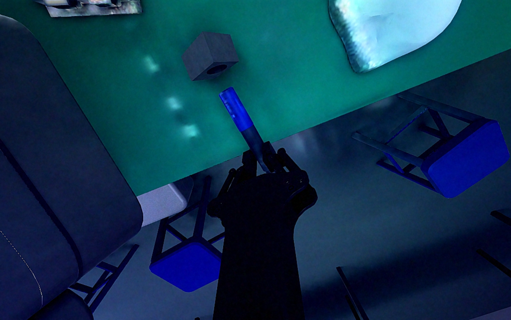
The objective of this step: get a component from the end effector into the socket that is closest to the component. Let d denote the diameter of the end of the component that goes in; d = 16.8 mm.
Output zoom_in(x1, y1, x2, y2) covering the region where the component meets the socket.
zoom_in(160, 30, 280, 150)
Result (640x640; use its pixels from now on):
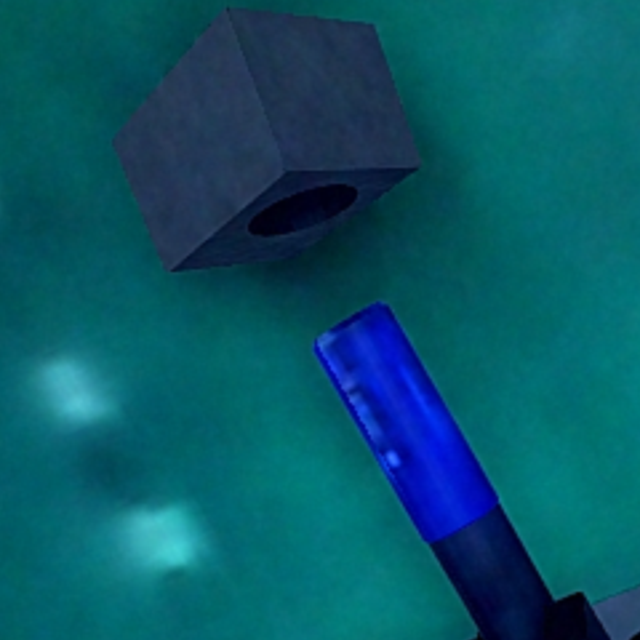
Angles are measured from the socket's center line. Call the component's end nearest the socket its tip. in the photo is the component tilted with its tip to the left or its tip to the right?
left
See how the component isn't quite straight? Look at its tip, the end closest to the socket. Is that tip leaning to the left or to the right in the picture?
Left
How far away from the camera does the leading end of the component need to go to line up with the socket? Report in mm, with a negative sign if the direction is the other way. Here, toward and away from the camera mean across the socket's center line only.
-2.0
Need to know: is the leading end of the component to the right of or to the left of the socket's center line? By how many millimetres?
0.4 mm right
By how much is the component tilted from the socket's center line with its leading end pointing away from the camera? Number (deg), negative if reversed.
-6
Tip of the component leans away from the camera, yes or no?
No
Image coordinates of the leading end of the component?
(347, 321)
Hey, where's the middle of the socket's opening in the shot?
(303, 211)
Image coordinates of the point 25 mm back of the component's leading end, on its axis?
(417, 442)
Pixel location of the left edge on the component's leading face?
(308, 344)
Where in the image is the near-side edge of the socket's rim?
(296, 193)
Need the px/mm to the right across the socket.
5.6
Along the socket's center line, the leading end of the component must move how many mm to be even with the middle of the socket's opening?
19.4 mm
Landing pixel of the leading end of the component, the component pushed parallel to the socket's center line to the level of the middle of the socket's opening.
(306, 213)
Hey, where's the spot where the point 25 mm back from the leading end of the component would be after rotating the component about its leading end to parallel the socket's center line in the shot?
(396, 452)
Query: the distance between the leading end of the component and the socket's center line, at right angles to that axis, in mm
2.0
